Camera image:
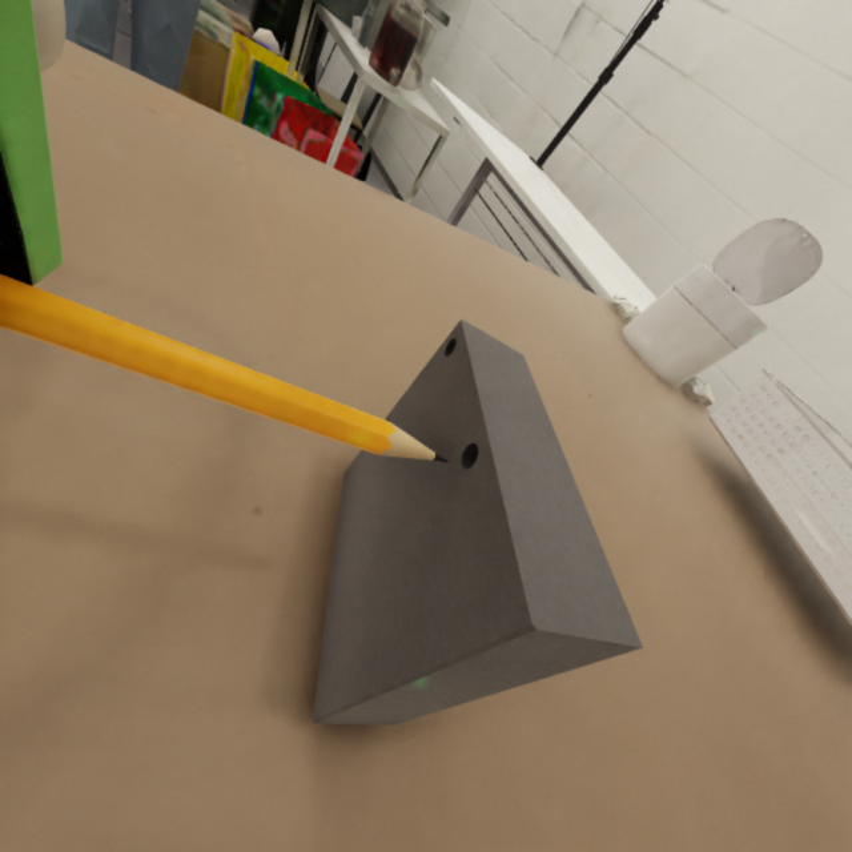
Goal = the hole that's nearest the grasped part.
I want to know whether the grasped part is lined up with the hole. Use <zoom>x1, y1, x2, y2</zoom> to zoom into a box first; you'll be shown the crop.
<zoom>320, 380, 520, 580</zoom>
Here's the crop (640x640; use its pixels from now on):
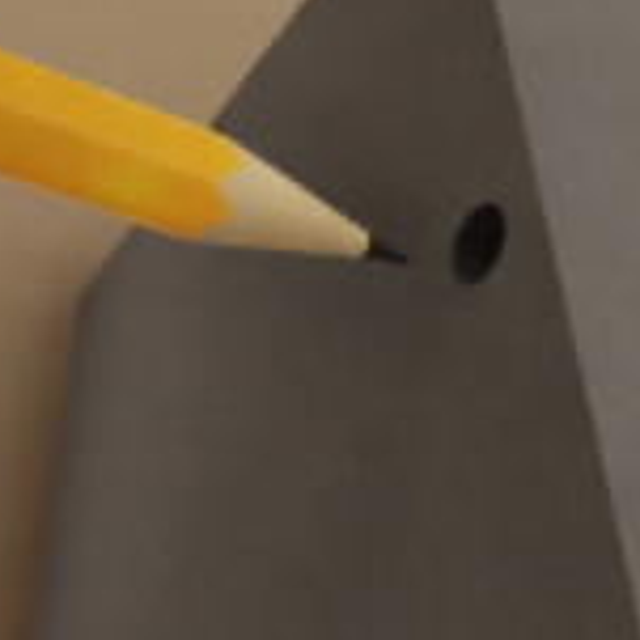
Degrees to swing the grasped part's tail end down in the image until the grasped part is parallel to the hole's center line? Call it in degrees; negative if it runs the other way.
-1
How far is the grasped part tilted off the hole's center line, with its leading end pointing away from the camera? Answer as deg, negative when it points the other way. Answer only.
-1
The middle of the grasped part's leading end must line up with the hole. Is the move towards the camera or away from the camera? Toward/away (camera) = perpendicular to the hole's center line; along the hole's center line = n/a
towards
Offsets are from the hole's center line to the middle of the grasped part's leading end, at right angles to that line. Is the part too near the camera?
No
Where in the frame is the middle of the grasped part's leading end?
(410, 262)
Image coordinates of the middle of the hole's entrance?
(477, 244)
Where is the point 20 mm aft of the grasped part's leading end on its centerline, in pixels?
(147, 167)
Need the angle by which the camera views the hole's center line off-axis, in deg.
58°
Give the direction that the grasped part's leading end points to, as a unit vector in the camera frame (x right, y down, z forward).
[0.85, 0.34, 0.40]
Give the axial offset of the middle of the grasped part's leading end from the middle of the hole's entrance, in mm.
3 mm
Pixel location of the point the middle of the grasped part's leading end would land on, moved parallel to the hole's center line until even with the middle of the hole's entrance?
(440, 273)
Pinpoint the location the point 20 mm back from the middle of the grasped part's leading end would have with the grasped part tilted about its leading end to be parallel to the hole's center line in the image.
(151, 163)
